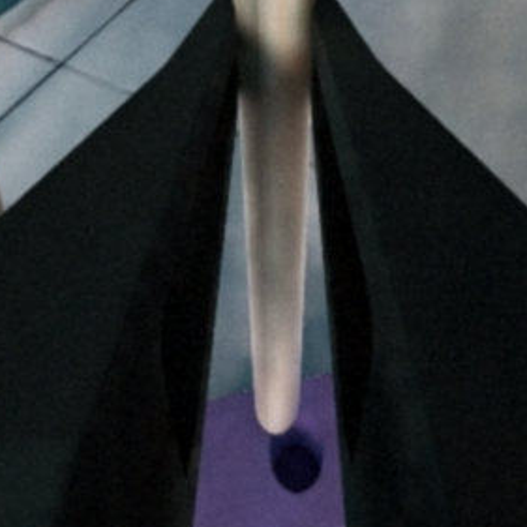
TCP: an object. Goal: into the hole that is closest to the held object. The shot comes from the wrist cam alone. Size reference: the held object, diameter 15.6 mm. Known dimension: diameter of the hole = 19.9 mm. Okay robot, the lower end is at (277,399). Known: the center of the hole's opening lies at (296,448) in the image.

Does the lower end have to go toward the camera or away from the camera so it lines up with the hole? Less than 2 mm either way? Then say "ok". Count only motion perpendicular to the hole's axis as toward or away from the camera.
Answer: toward
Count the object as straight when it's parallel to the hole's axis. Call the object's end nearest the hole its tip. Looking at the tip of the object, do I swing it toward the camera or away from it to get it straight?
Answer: Toward
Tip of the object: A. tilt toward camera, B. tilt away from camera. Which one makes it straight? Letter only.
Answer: A
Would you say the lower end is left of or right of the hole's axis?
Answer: left
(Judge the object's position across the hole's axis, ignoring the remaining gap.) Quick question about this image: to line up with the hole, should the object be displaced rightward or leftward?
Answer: It should be displaced rightward.
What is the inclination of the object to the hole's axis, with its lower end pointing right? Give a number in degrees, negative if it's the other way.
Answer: -1
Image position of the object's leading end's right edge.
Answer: (299,399)
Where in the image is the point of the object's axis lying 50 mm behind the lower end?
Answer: (276,333)
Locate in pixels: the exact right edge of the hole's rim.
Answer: (323,447)
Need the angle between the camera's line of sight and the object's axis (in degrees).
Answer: 15°
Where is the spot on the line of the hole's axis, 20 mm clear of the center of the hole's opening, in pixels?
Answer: (296,417)
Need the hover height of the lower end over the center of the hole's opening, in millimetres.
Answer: 24.9 mm
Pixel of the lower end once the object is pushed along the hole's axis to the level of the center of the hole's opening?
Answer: (277,438)
